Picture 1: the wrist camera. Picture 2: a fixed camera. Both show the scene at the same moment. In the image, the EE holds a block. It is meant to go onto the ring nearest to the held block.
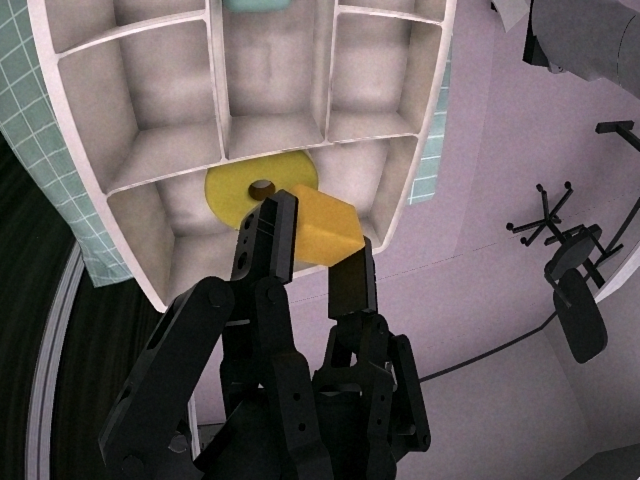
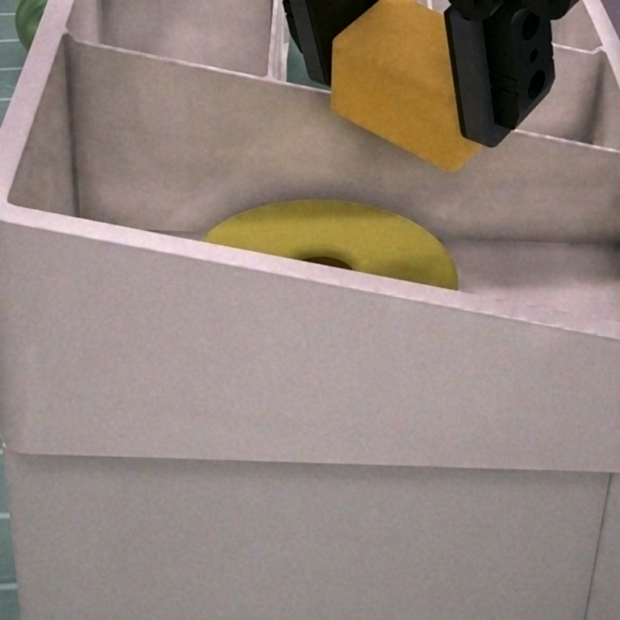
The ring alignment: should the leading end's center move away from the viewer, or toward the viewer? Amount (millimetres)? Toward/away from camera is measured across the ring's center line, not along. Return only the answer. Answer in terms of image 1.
Away, 11.9 mm

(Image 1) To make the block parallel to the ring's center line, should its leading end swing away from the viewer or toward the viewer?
Away

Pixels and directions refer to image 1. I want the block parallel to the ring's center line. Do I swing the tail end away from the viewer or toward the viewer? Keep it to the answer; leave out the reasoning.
Toward

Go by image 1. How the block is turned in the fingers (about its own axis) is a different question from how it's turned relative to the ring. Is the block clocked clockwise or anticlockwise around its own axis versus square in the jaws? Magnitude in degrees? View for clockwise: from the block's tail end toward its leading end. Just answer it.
Anticlockwise, 2°
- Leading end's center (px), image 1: (311,207)
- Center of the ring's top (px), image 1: (262,193)
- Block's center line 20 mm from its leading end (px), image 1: (318,245)
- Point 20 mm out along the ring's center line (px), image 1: (264,216)
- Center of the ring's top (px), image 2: (322,265)
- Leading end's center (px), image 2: (418,117)
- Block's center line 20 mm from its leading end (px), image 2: (424,51)
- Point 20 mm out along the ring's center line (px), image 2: (325,193)
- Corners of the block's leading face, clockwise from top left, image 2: (327,112), (386,61), (510,122), (453,178)
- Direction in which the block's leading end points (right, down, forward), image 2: [-0.01, 0.66, 0.75]
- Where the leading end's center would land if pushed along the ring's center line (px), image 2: (409,236)
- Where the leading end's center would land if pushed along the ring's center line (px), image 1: (300,168)
